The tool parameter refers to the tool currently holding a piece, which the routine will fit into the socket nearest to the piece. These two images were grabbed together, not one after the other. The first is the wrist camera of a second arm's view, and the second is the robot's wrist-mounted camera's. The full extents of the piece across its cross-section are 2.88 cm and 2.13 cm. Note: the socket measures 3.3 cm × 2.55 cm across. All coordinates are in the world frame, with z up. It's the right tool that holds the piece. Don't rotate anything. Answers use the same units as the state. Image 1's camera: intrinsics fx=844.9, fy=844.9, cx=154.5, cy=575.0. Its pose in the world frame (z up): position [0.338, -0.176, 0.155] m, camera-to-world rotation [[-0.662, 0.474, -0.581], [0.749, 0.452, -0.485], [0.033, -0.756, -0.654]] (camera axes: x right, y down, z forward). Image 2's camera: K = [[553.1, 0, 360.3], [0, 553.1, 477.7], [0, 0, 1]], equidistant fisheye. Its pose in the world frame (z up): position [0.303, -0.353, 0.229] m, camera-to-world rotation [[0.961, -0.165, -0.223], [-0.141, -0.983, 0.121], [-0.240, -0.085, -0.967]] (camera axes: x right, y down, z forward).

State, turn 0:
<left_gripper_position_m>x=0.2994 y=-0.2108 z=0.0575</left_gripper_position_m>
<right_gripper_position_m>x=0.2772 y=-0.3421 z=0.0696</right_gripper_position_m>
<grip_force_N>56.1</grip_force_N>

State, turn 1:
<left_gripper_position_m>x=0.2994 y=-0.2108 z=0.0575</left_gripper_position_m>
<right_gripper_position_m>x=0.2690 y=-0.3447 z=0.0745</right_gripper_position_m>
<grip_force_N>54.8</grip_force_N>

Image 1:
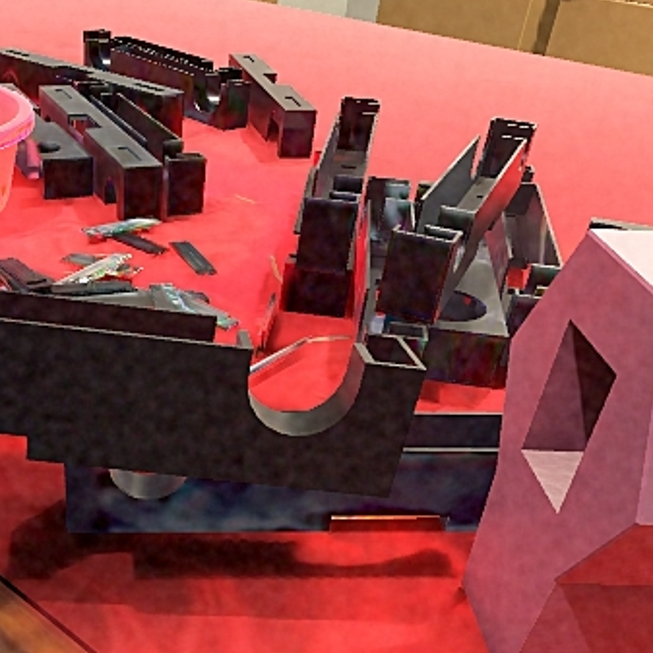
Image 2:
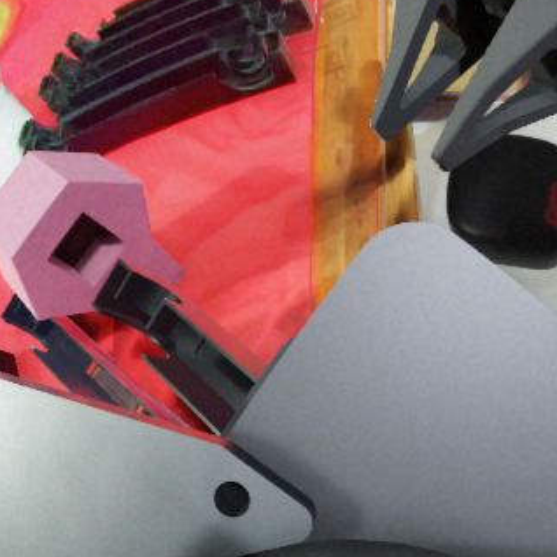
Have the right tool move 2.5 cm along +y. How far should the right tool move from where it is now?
x=0.0000 y=0.0250 z=0.0000
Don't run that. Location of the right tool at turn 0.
x=0.2772 y=-0.3421 z=0.0696
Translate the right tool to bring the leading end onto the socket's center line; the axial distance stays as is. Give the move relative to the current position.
x=0.0009 y=0.0007 z=0.0022
